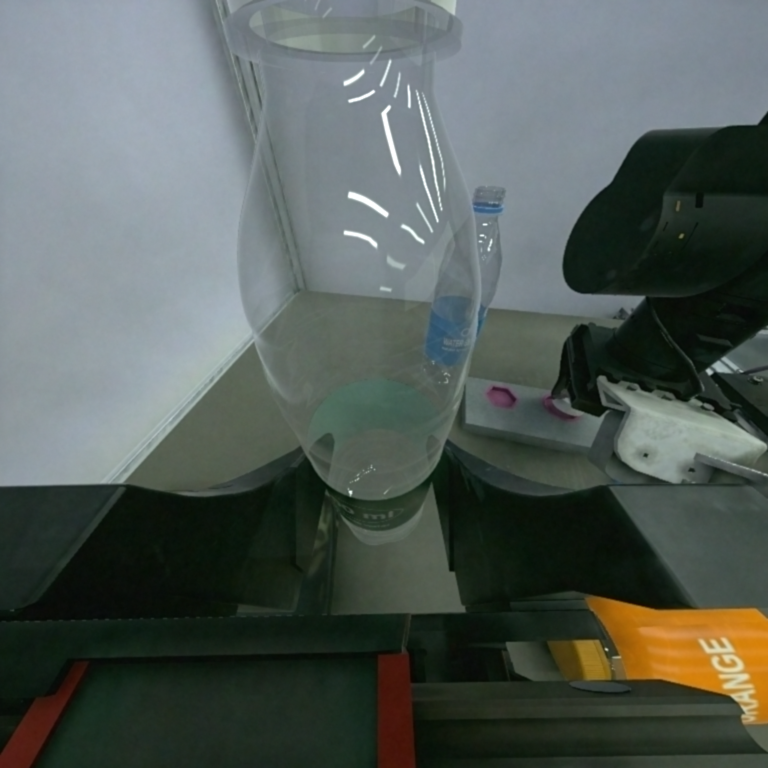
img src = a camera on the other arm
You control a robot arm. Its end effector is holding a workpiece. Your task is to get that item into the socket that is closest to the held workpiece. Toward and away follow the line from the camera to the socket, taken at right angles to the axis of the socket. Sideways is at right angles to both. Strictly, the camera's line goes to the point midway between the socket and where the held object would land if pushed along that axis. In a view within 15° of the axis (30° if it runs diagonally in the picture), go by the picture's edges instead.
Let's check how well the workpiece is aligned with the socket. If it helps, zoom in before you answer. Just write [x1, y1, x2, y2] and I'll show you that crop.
[520, 370, 620, 470]
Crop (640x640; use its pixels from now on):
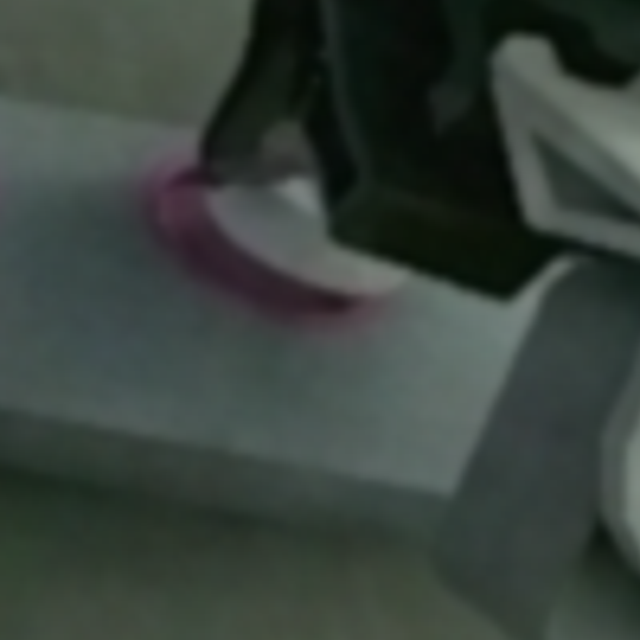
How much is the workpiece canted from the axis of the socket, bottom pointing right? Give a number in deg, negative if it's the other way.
5.0
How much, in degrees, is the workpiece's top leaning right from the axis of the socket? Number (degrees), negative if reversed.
-5.0
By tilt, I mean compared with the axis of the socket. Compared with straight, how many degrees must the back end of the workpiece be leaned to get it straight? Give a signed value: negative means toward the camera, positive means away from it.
-9.7°
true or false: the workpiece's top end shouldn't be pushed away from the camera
true
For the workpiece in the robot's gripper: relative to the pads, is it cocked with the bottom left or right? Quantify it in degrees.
Unclear from this view: somewhere between 32.0° left and 11.0° right. I'd look again from closer, or from another side.
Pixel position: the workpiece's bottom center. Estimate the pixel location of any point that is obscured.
(302, 232)
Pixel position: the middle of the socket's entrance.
(264, 235)
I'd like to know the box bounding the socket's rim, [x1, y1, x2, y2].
[159, 163, 372, 315]
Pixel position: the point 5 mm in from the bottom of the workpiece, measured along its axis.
(317, 212)
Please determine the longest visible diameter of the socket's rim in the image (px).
231 px
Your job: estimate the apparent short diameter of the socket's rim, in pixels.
124 px
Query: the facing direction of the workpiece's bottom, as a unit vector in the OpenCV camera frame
[-0.09, 0.79, 0.60]
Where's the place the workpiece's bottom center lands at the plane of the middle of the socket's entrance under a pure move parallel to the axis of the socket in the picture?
(284, 251)
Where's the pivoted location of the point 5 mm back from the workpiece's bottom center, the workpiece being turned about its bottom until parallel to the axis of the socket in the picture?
(318, 216)
